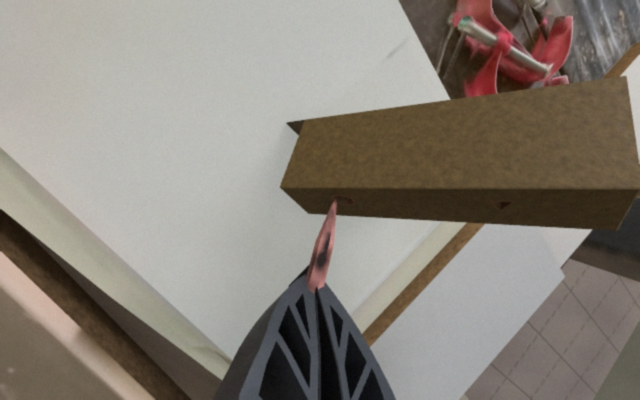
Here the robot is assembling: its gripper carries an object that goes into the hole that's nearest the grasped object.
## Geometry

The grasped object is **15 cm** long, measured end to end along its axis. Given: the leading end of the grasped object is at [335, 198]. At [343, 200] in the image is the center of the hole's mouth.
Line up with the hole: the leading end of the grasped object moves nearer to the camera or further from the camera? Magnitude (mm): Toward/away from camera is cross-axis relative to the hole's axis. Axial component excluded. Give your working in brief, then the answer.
Leading end at [335, 198], hole at [343, 200]
Gap along the axis ≈ 1.8 mm
Pushed straight in, it lands at [337, 194]
Its miss has a component of 4.2 px nearer to the camera
Scale that way ≈ 0.99 px/mm
Offset = 4.2 / 0.99 = 4.2 mm
So: 4.2 mm further
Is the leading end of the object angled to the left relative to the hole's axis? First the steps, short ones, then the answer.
Leading end at [335, 198]
30 mm back along its center line: [318, 267]
If it were straight, that would be at [315, 267]
The difference has a component of 2.5 px to the right
At about 2.65 px/mm, that's 2.5 / 2.65 = 0.9 mm
Its tail end leans asin(0.9 / 30) = 2° that way, so its leading end points to the left
So: yes
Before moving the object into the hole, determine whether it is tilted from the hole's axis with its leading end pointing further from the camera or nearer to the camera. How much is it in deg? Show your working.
Leading end at [335, 198]
30 mm back along its center line: [318, 267]
If it were straight, that would be at [315, 267]
The difference has a component of 0.2 px nearer to the camera
At about 0.54 px/mm, that's 0.2 / 0.54 = 0.4 mm
Its tail end leans asin(0.4 / 30) = 1° that way, so its leading end points further from the camera
So: 1° further
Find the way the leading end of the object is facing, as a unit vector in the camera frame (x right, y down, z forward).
[0.24, -0.88, 0.41]
